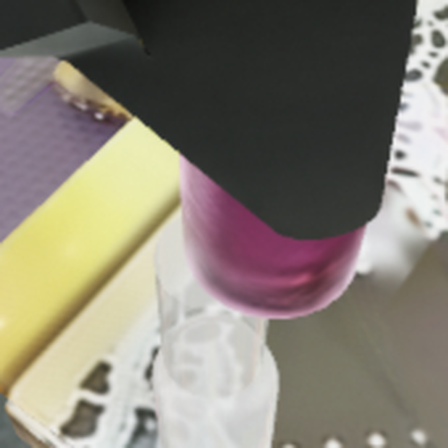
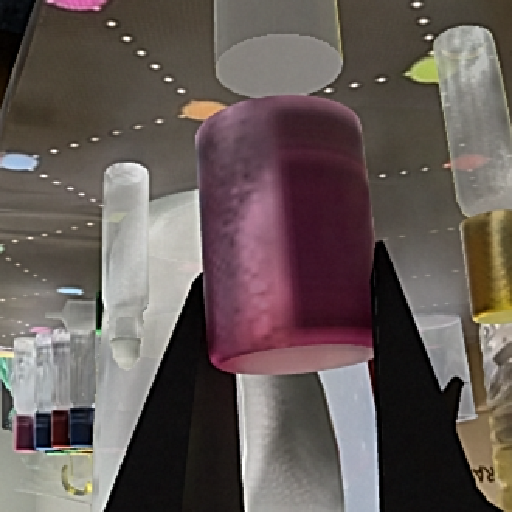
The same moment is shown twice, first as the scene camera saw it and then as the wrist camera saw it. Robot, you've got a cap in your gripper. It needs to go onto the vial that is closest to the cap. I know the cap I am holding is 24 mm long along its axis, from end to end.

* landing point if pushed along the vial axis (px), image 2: (276, 95)
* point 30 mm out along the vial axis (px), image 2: (298, 373)

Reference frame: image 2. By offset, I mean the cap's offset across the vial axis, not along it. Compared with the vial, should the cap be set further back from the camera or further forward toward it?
Further forward

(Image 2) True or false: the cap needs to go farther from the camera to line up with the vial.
False
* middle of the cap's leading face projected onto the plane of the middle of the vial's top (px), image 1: (266, 268)
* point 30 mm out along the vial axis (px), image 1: (217, 36)
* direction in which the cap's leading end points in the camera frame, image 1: [0.06, 0.65, 0.76]
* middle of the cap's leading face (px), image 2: (278, 133)
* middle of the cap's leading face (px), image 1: (269, 243)

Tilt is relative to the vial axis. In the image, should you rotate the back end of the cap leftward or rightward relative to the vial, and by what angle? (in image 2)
Leftward, 2°

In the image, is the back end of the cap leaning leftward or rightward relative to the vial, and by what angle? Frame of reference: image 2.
Rightward, 2°
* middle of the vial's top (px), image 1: (213, 257)
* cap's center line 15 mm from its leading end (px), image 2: (291, 274)
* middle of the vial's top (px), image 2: (279, 68)

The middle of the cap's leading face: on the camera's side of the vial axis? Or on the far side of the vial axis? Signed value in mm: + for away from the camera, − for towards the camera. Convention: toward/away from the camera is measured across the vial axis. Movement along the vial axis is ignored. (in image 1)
-0.8

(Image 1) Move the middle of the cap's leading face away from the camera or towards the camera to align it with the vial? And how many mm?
0.8 mm away
